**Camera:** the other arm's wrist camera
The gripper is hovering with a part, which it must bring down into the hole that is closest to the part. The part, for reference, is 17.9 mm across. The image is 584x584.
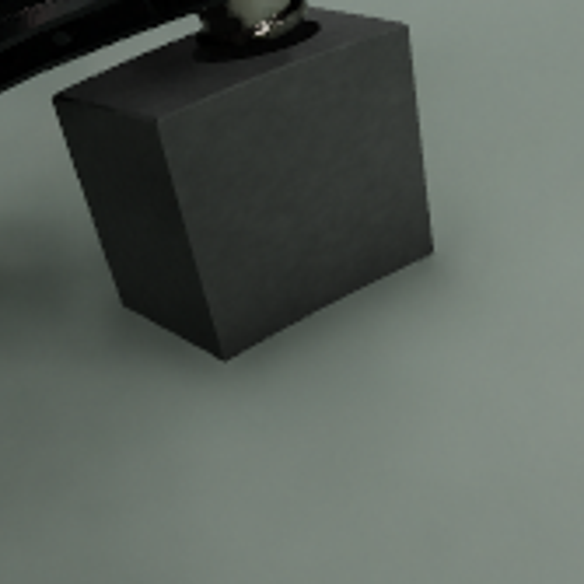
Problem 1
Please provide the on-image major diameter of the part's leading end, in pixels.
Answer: 116 px
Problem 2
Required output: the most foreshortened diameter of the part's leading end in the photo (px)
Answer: 36 px
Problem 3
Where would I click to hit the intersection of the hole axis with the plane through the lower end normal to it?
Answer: (252, 25)
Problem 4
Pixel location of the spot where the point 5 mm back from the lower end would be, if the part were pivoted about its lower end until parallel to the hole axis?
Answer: (249, 2)
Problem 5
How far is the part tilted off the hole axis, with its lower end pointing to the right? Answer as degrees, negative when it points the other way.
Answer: 11
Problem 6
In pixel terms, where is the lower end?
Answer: (254, 28)
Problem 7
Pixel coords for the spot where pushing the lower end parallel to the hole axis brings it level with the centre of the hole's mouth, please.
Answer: (257, 42)
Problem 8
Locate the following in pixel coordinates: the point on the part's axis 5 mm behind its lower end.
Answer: (244, 5)
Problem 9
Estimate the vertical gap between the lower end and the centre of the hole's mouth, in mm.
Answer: 2.8 mm
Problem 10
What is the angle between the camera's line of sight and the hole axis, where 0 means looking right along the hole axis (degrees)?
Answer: 74°
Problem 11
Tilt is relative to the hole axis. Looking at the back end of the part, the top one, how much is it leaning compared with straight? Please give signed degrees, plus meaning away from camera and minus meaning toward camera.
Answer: -7°
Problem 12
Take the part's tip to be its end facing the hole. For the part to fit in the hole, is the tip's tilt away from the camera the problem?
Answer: Yes
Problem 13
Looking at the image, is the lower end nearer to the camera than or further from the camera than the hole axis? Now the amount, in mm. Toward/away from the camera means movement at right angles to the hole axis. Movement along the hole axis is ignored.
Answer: Hard to tell from this view: probably between 8.0 mm nearer and 2.0 mm further. A closer look or another angle would help.
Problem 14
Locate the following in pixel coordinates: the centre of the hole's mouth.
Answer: (255, 39)
